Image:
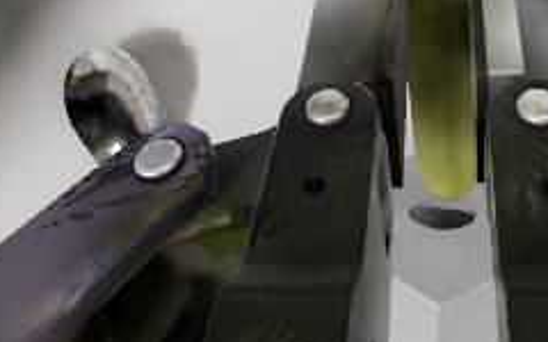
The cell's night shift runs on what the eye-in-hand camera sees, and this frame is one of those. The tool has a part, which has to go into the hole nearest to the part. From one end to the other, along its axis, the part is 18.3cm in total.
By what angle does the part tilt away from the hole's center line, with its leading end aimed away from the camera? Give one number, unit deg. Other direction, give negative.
-5
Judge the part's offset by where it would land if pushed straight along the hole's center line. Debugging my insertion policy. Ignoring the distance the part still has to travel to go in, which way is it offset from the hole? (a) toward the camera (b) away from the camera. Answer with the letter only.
a
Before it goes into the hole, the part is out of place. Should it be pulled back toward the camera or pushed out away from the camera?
Pushed out
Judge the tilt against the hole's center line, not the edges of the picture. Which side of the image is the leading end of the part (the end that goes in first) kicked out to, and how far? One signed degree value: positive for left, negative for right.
-5°
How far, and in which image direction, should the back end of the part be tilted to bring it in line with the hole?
5° to the right
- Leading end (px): (448,187)
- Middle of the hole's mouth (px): (442,214)
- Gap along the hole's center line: 20.1 mm
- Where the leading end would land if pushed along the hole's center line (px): (444,250)
